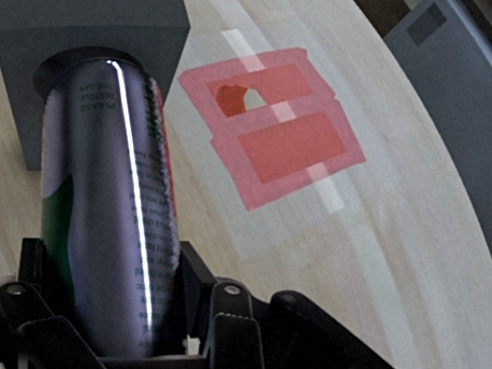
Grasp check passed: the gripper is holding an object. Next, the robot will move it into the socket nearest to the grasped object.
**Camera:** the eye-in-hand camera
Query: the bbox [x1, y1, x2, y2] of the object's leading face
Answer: [52, 55, 150, 120]
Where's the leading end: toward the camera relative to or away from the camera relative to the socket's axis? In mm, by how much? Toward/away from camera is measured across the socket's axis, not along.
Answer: 7.2 mm toward
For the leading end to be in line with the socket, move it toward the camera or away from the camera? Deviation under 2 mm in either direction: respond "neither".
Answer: Away
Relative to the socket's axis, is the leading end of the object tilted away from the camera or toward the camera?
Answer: Away
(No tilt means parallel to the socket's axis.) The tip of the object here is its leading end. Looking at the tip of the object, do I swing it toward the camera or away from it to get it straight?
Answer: Toward
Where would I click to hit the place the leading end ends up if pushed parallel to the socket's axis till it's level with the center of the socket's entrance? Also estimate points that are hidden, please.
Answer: (99, 72)
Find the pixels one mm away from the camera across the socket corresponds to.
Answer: 1.2
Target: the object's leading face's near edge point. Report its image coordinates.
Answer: (99, 55)
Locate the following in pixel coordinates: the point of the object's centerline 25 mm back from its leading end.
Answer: (104, 133)
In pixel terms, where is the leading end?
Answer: (101, 90)
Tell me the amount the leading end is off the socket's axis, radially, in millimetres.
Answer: 8.9
